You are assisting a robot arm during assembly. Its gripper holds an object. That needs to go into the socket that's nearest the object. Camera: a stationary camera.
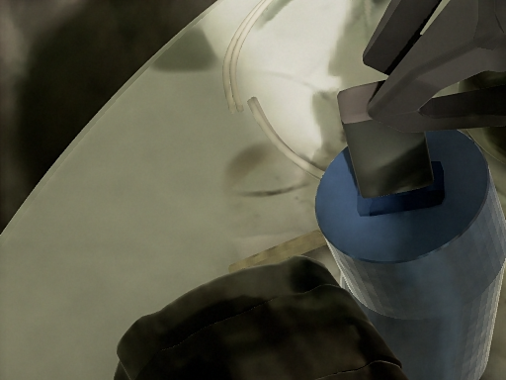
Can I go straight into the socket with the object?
No. Swing the object's back end 6° left and 2° away from the camera, pivoting on its leading end. Twist it 8° clockwise, as seen from its back end. Then guide it straight in.
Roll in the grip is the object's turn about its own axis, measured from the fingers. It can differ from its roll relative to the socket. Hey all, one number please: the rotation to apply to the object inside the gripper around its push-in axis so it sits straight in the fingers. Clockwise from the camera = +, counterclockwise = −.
11°
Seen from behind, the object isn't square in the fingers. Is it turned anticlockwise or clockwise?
anticlockwise
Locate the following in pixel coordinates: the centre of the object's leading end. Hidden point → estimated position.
(395, 178)
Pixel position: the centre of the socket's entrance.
(400, 188)
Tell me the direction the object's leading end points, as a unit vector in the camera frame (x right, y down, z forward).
[0.22, 0.61, 0.76]
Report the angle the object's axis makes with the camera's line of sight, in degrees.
39°
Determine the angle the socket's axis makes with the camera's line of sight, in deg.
40°
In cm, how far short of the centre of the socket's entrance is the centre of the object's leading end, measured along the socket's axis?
0.49 cm
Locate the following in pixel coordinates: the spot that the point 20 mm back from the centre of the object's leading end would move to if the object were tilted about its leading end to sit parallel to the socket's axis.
(378, 135)
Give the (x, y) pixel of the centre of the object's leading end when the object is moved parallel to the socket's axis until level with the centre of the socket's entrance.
(399, 188)
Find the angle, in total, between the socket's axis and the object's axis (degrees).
6°
